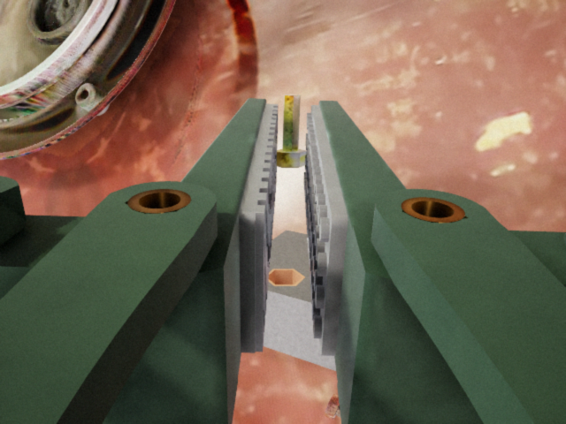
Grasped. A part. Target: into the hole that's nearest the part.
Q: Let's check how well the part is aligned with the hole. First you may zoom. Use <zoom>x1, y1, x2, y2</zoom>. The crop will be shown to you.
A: <zoom>140, 70, 410, 340</zoom>
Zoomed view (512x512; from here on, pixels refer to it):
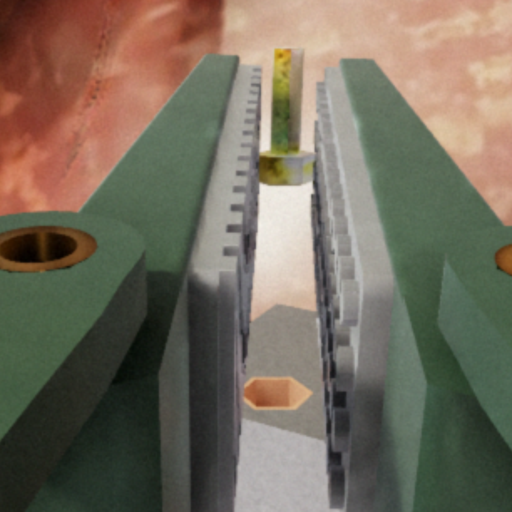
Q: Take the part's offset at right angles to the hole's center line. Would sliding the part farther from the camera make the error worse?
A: No
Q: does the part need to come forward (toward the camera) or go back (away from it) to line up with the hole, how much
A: back, 3 mm
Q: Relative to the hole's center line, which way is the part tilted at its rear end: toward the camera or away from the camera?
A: Away
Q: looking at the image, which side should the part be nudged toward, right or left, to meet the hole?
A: left
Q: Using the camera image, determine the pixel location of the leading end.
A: [284, 181]
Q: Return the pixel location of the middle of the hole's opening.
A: [273, 392]
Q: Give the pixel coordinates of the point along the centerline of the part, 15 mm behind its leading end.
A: [283, 68]
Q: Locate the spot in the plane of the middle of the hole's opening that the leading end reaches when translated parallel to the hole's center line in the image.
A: [286, 402]
